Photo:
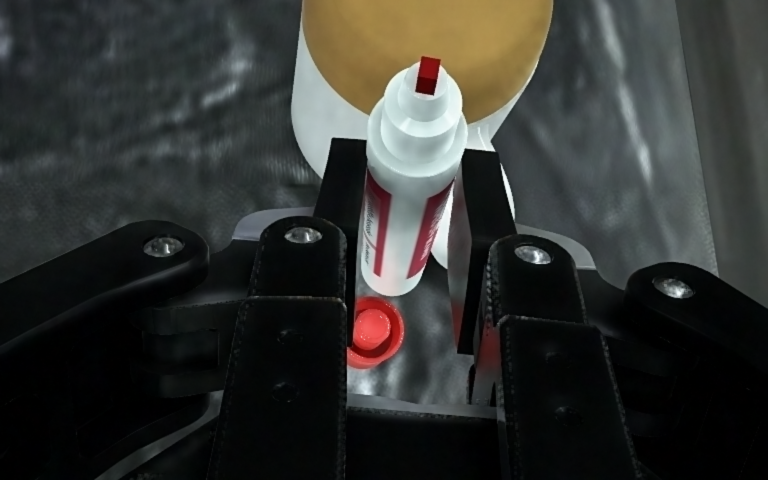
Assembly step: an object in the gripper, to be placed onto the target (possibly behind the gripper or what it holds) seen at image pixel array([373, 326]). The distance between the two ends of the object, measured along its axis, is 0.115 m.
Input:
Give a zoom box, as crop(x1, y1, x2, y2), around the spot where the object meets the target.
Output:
crop(260, 130, 510, 380)
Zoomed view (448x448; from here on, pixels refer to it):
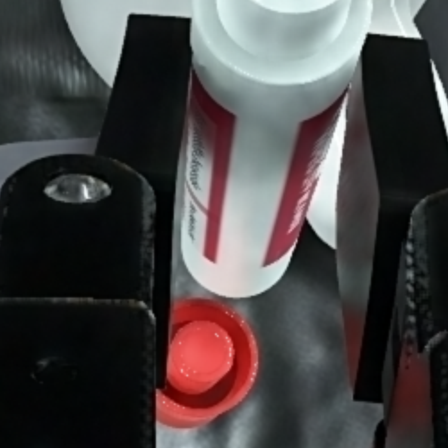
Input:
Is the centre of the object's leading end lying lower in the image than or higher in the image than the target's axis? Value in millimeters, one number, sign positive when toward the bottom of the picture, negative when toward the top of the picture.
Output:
-15.8
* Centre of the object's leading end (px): (236, 244)
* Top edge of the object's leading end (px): (236, 191)
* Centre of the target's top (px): (202, 351)
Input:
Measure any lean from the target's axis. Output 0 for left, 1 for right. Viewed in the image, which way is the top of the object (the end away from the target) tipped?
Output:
0
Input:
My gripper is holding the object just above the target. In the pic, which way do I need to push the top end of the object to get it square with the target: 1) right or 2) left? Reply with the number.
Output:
1
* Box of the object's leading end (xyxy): [181, 191, 291, 299]
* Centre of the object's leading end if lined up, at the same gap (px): (206, 346)
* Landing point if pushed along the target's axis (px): (232, 251)
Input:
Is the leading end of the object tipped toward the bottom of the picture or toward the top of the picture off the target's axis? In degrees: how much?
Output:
0°
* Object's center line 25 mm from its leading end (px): (245, 199)
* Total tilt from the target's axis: 6°
